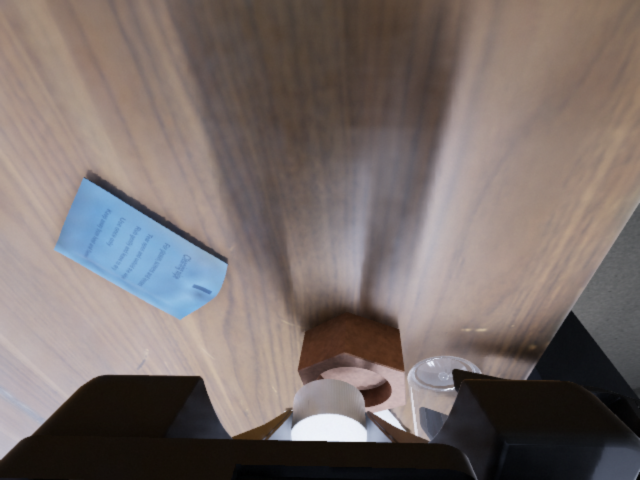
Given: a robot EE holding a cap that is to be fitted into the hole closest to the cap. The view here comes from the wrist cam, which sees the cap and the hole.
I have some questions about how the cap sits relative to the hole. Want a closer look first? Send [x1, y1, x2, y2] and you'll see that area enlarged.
[230, 290, 420, 480]
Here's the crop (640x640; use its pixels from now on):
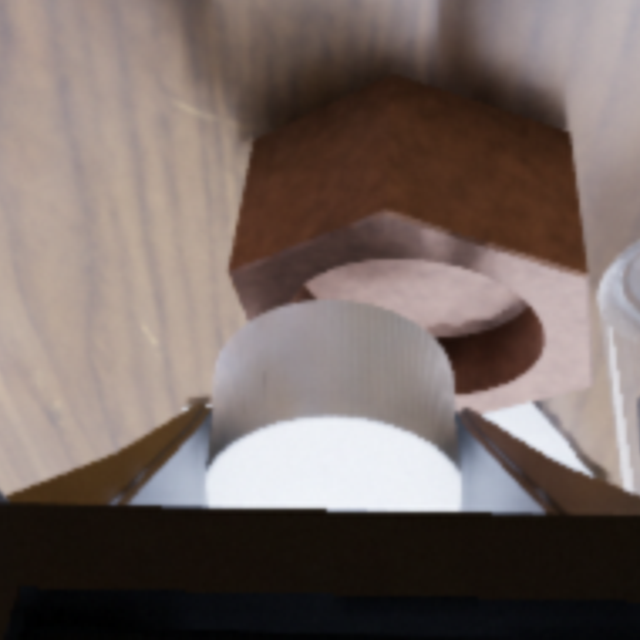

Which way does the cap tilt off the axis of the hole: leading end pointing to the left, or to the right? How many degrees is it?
6 degrees left

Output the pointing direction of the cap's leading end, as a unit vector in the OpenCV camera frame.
[0.03, -0.43, 0.90]

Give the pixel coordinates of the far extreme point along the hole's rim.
[407, 394]

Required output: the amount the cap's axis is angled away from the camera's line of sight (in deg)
55

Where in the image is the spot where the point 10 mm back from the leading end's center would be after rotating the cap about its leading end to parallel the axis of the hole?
[326, 452]

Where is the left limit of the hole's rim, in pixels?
[287, 318]

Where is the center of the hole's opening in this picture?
[414, 332]

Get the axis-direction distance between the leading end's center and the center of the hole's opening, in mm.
12.2

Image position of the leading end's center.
[333, 382]

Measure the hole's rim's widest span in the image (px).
258

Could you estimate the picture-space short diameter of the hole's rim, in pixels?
134

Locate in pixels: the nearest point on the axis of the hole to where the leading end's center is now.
[411, 409]

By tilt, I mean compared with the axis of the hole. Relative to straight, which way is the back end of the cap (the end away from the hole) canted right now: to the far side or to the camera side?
Camera side

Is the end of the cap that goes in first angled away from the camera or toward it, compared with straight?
away

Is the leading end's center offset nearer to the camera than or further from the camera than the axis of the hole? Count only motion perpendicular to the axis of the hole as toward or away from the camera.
Nearer

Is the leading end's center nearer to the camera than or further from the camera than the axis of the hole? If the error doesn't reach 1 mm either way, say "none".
Nearer
